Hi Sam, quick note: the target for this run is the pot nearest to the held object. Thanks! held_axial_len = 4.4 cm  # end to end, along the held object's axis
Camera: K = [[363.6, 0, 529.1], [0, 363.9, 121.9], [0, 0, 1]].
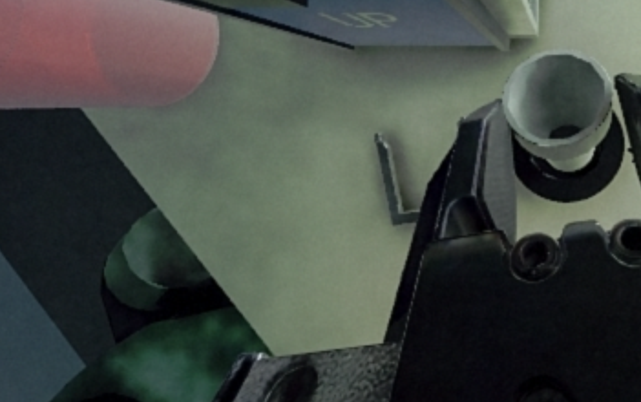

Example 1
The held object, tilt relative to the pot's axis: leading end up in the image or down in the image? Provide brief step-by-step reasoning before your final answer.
Leading end at (568, 147)
30 mm back along its center line: (560, 115)
If it were straight, that would be at (568, 157)
The difference has a component of 41.2 px up in the image
At about 3.06 px/mm, that's 41.2 / 3.06 = 13.5 mm
Its back end leans asin(13.5 / 30) = 27° that way, so its leading end points down in the image
Final answer: Down
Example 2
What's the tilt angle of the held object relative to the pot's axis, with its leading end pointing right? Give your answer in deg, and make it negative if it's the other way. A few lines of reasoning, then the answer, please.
Leading end at (568, 147)
30 mm back along its center line: (560, 115)
If it were straight, that would be at (568, 157)
The difference has a component of 8.4 px left
At about 3.08 px/mm, that's 8.4 / 3.08 = 2.7 mm
Its back end leans asin(2.7 / 30) = 5° that way, so its leading end points right
Final answer: 5
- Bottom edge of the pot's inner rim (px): (564, 180)
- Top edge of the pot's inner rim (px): (564, 108)
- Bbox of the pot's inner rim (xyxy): [529, 109, 600, 179]
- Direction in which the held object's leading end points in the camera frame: [0.18, 0.42, 0.89]
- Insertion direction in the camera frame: [0.10, -0.03, 0.99]
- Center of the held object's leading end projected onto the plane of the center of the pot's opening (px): (568, 145)
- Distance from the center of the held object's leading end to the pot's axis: 1.7 mm
